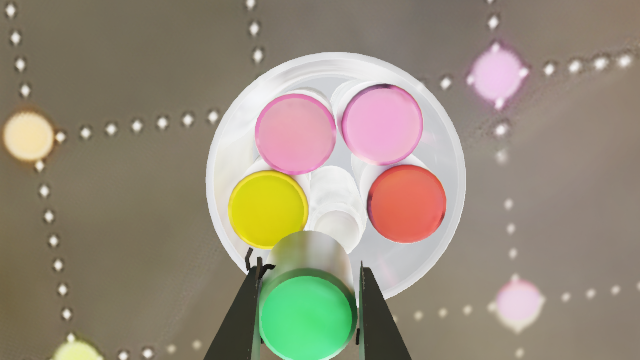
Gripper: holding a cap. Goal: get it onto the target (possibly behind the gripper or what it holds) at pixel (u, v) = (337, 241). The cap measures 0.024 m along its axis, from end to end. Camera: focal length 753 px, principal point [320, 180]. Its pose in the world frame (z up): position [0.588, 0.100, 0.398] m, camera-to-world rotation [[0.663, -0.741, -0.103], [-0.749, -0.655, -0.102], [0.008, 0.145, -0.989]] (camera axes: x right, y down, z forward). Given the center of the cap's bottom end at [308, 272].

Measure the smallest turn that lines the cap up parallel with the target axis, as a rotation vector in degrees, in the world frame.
[-2, 3, 0]

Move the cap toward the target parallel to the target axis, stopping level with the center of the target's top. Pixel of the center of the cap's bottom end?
[308, 248]

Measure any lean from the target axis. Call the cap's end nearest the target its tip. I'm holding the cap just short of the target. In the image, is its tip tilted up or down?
Up

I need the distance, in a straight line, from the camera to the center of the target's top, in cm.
16.2 cm

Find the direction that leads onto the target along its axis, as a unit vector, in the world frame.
[0.00, 0.00, -1.00]

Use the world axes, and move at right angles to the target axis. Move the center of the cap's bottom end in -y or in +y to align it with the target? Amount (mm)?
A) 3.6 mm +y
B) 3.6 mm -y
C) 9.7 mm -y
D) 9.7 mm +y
B

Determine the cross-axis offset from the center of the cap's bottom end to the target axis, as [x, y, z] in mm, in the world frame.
[5.3, -3.6, 0.0]

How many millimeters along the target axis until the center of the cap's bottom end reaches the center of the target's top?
Hard to tell when looking along the axis: probably 10 to 28 mm. A look from the side would settle it.

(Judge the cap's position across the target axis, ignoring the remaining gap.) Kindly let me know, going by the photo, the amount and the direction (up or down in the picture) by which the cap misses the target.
Down, 1.5 mm

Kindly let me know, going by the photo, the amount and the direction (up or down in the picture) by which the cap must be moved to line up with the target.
Up, 1.5 mm
